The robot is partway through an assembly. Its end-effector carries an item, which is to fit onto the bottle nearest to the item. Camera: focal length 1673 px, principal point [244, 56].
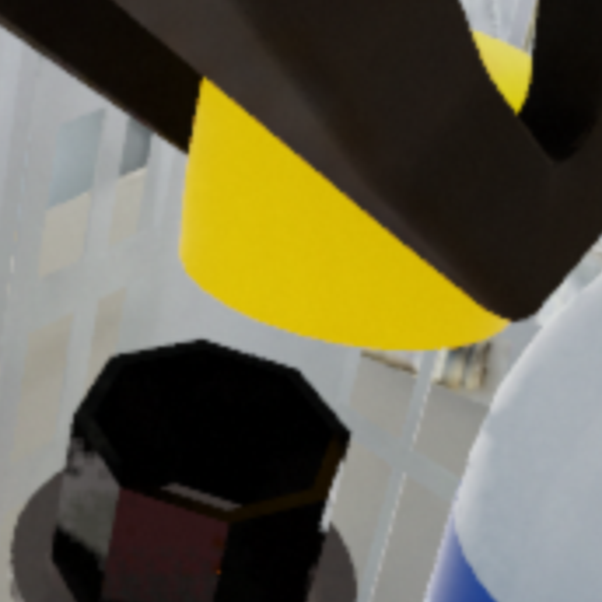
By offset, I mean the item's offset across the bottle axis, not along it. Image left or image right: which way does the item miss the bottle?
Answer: Image right
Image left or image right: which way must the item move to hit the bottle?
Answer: Image left
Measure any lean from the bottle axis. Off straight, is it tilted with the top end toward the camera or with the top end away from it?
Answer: Top away
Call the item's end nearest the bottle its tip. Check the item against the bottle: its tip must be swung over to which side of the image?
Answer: Left
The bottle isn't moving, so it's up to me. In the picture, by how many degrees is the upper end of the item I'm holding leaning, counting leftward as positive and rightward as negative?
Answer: 3°
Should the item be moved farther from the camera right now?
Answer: No
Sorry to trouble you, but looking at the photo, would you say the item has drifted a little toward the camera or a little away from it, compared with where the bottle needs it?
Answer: away
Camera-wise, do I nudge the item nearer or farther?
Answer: nearer
